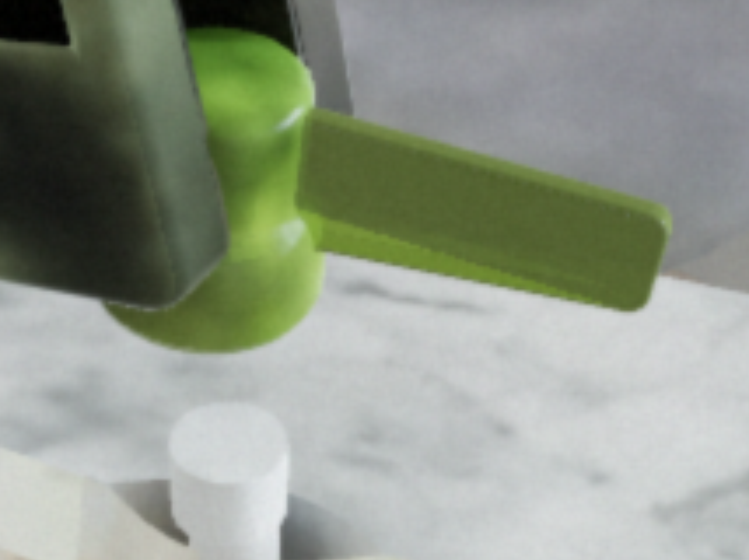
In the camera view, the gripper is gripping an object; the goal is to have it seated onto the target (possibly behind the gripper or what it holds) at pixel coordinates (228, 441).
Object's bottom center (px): (202, 291)
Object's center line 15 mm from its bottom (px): (215, 136)
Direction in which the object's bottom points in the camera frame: [-0.09, 0.70, 0.71]
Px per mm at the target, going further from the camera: 8.4
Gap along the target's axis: 14.6 mm
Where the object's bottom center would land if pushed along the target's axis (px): (205, 428)
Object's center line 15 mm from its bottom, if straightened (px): (199, 129)

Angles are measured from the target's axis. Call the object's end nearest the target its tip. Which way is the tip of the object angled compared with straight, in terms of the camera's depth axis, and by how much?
Away from the camera, 3°

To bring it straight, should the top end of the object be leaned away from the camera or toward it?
Lean it 3 degrees away from the camera.

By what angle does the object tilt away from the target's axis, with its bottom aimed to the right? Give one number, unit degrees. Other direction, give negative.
-4

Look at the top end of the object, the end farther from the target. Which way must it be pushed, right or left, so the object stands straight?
Left

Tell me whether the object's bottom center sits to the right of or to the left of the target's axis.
Left

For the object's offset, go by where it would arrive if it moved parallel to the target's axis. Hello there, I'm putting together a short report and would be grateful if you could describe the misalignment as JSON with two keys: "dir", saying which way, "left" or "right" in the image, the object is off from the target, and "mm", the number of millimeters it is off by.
{"dir": "left", "mm": 1.9}

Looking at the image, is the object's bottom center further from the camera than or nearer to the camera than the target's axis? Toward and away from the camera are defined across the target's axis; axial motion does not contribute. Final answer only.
Further

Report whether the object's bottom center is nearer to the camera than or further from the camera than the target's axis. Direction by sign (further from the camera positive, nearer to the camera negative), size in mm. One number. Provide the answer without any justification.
1.6
